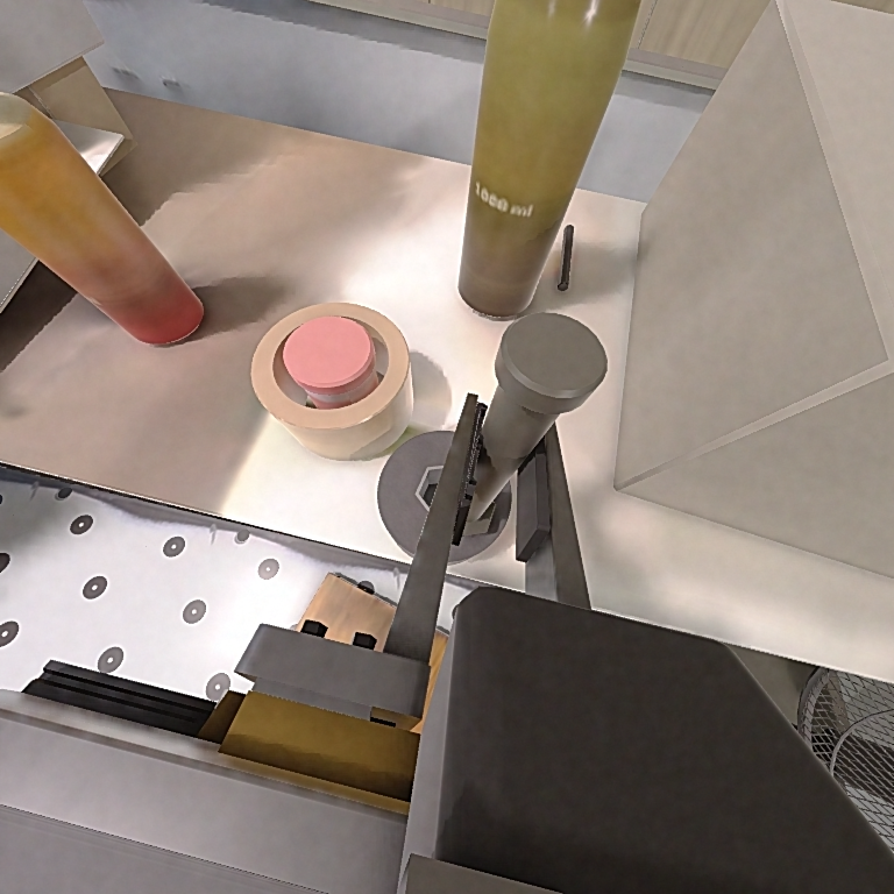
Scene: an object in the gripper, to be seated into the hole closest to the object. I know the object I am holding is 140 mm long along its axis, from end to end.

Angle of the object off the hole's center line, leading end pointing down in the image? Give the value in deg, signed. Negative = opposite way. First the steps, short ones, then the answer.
Leading end at [466, 510]
50 mm back along its center line: [482, 485]
If it were straight, that would be at [480, 487]
The difference has a component of 1.7 px up in the image
At about 2.09 px/mm, that's 1.7 / 2.09 = 0.8 mm
Its top leans asin(0.8 / 50) = 1° that way, so its leading end points down in the image
Final answer: +1

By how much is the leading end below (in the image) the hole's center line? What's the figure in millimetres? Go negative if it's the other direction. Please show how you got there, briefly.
Leading end at [466, 510], hole at [445, 490]
Gap along the axis ≈ 10.1 mm
Pushed straight in, it lands at [464, 513]
Its miss has a component of 23.2 px down in the image
Scale that way ≈ 1.53 px/mm
Offset = 23.2 / 1.53 = 15.2 mm
Final answer: +15.2
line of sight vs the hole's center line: 16°
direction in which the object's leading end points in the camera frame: [-0.08, 0.42, 0.91]
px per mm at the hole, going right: 1.5
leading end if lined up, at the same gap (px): [446, 485]
